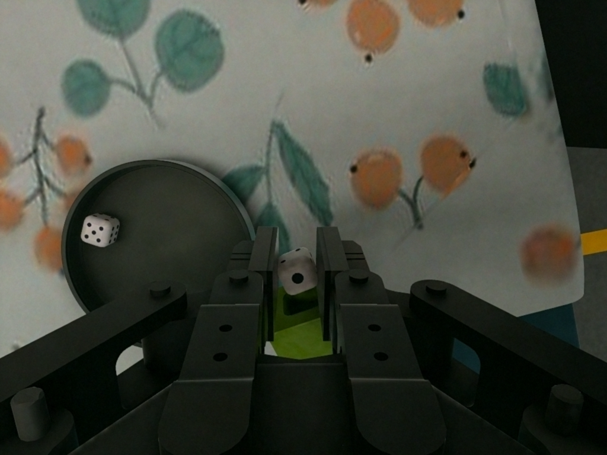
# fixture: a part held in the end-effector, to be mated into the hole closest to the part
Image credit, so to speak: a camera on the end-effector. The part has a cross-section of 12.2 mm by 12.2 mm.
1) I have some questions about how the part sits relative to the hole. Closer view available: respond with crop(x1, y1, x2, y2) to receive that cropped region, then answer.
crop(250, 240, 350, 340)
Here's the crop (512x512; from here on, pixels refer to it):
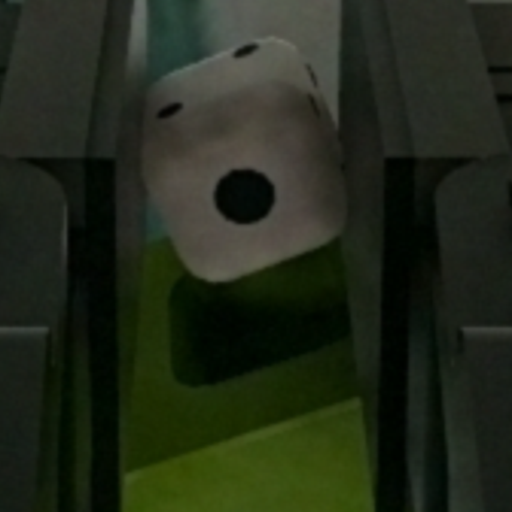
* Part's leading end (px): (279,234)
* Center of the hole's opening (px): (264,302)
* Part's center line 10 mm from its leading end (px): (221,108)
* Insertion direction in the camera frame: [0.35, 0.82, 0.46]
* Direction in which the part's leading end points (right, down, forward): [0.39, 0.87, 0.30]
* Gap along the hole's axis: 6.4 mm
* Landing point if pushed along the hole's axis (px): (312,306)
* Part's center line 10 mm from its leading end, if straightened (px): (225,118)

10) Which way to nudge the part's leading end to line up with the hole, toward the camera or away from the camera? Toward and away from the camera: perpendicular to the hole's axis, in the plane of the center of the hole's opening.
Away

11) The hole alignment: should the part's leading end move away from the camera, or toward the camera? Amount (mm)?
2.8 mm away

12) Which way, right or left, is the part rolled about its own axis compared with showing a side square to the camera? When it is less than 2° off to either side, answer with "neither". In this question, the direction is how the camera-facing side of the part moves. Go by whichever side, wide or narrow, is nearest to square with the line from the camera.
Left

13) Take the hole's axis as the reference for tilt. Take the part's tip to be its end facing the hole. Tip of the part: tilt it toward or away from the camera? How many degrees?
Away, 10°

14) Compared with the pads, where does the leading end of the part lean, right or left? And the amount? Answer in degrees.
23° right
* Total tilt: 10°
